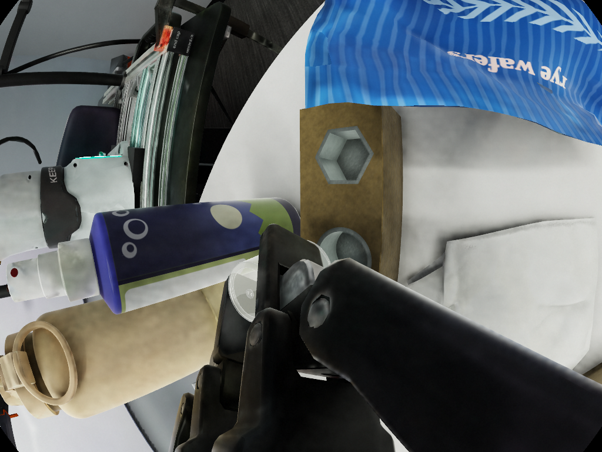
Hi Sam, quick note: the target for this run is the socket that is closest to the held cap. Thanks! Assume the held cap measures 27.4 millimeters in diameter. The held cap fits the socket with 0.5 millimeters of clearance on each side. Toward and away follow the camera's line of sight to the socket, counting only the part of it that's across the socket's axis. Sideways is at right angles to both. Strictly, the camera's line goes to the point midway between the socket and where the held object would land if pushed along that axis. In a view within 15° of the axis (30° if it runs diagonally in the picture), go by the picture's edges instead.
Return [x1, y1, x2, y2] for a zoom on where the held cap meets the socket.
[240, 130, 460, 350]
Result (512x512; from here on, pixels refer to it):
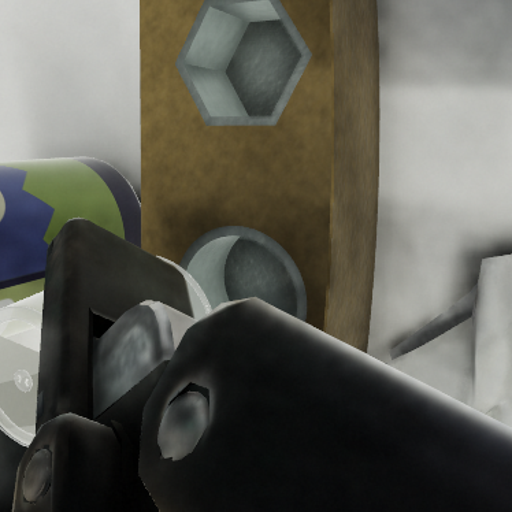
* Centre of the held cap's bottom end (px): (147, 328)
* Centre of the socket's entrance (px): (237, 299)
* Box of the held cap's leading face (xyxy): [87, 254, 216, 400]
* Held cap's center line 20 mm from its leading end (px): (79, 357)
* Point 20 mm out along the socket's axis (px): (189, 323)
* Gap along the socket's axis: 29.9 mm
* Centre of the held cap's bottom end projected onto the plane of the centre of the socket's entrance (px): (226, 293)
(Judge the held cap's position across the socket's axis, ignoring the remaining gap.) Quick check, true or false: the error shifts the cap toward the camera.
False
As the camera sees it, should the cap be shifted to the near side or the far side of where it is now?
the near side
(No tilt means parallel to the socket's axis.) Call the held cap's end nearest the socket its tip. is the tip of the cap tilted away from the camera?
yes
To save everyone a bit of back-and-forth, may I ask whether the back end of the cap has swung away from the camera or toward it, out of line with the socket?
Toward
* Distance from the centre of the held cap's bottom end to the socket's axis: 2.9 mm
